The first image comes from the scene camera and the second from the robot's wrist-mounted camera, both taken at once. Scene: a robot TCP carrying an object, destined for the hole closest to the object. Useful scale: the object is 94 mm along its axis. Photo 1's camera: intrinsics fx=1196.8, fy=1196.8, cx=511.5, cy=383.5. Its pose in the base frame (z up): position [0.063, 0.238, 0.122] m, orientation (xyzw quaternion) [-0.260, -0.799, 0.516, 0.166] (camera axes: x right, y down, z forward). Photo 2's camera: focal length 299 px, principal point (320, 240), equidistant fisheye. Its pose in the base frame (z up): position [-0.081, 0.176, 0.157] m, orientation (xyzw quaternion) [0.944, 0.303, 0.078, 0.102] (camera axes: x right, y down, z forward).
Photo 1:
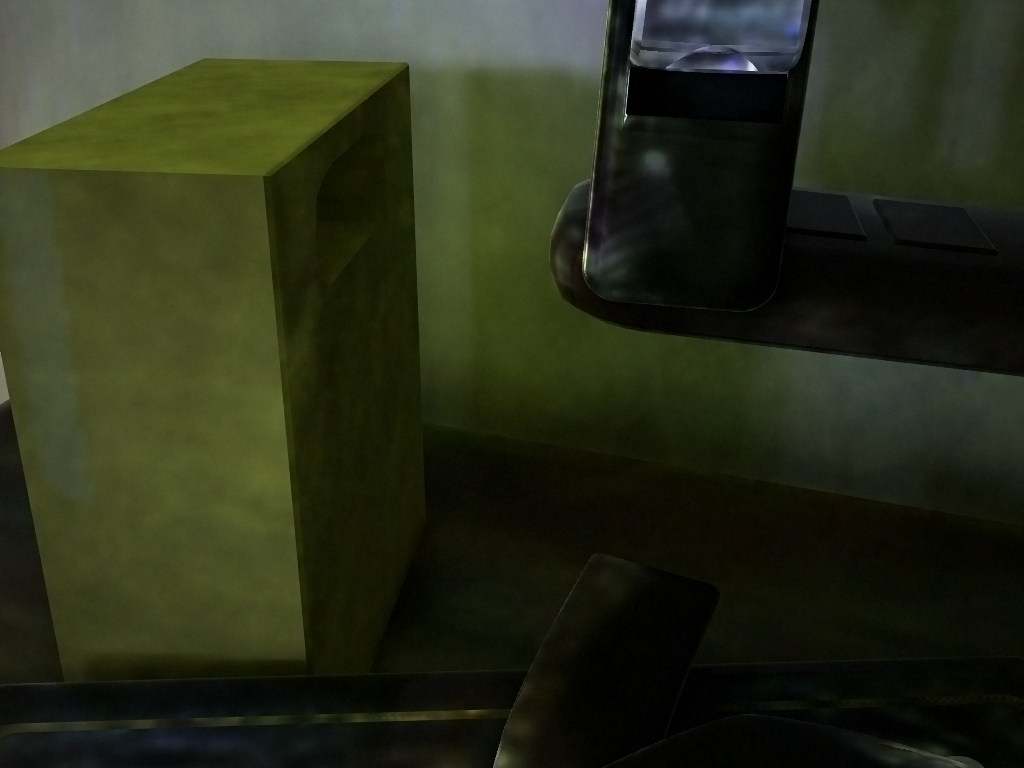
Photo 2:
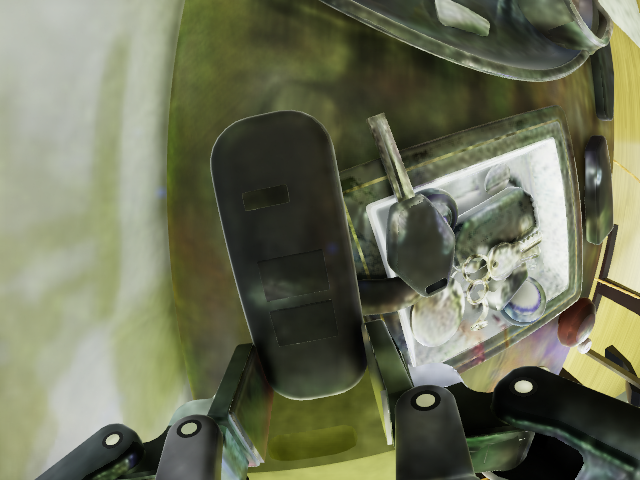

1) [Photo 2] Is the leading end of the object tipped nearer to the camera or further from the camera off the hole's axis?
Nearer
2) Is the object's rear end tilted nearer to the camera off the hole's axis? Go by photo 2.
No
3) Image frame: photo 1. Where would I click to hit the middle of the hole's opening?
(353, 200)
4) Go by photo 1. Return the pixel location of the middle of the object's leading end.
(553, 234)
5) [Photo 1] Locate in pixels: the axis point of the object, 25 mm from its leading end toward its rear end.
(746, 256)
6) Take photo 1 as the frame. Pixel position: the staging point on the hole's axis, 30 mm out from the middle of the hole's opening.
(567, 207)
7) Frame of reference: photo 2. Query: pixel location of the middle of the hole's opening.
(312, 443)
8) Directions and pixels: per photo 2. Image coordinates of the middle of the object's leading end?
(322, 391)
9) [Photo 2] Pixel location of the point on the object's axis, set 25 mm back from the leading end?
(308, 333)
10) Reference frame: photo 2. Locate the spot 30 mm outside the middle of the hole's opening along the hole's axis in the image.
(295, 396)
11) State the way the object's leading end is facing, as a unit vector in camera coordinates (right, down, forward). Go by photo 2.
[0.19, 0.97, 0.18]
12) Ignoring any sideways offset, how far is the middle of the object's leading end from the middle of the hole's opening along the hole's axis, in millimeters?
29.1 mm
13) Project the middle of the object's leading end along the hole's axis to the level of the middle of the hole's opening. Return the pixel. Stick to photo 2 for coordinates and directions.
(334, 438)
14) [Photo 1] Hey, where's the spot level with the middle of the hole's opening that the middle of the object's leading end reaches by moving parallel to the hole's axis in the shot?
(336, 226)
